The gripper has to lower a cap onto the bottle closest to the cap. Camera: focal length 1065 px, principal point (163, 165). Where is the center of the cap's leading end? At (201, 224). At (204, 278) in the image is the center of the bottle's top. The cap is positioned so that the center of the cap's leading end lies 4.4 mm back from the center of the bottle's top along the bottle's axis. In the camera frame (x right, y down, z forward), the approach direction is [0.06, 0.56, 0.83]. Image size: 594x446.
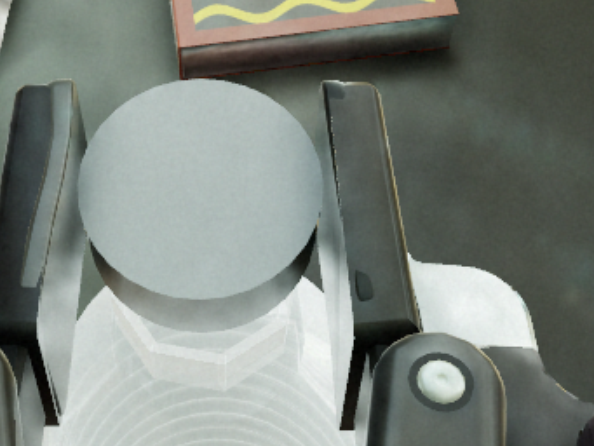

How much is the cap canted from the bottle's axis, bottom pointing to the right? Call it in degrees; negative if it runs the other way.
0
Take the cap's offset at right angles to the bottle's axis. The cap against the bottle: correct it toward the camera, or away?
toward the camera
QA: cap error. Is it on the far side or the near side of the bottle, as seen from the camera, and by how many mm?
Far side, 6 mm
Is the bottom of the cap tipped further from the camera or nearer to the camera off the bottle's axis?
further
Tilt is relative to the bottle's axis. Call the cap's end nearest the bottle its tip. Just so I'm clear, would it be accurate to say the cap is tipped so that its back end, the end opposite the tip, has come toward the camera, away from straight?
Yes
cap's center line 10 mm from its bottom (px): (199, 190)
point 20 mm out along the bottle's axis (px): (199, 196)
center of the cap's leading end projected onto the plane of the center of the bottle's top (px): (202, 240)
